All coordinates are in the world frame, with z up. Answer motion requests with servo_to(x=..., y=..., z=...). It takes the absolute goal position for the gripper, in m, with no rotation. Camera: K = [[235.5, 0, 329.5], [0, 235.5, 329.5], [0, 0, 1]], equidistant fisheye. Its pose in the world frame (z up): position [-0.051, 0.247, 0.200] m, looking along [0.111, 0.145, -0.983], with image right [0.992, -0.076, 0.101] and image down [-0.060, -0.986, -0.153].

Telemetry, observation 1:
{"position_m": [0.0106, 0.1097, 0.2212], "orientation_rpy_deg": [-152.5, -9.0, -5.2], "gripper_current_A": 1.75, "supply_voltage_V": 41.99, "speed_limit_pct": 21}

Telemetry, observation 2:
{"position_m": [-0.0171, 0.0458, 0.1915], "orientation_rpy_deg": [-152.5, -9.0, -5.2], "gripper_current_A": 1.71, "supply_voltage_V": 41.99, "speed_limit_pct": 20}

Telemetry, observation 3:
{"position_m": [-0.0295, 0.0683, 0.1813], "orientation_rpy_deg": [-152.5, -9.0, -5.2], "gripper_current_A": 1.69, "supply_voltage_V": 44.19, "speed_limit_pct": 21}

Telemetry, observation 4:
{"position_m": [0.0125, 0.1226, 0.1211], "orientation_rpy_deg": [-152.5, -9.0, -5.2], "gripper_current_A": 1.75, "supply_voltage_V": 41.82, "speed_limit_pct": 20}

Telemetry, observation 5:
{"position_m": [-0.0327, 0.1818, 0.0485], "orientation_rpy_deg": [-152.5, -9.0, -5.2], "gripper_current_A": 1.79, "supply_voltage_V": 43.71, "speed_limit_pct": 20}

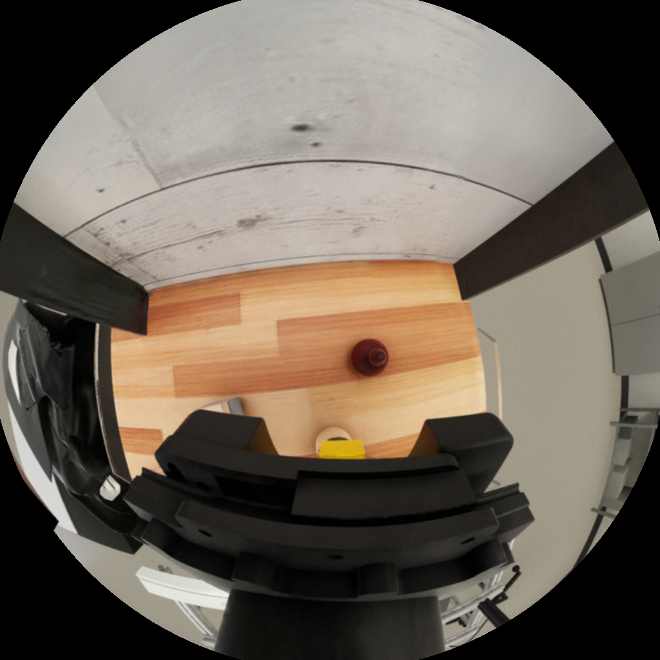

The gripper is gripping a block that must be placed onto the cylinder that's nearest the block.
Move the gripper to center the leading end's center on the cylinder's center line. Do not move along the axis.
servo_to(x=-0.0350, y=0.1821, z=0.0485)

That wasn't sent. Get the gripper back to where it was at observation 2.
servo_to(x=-0.0171, y=0.0458, z=0.1915)
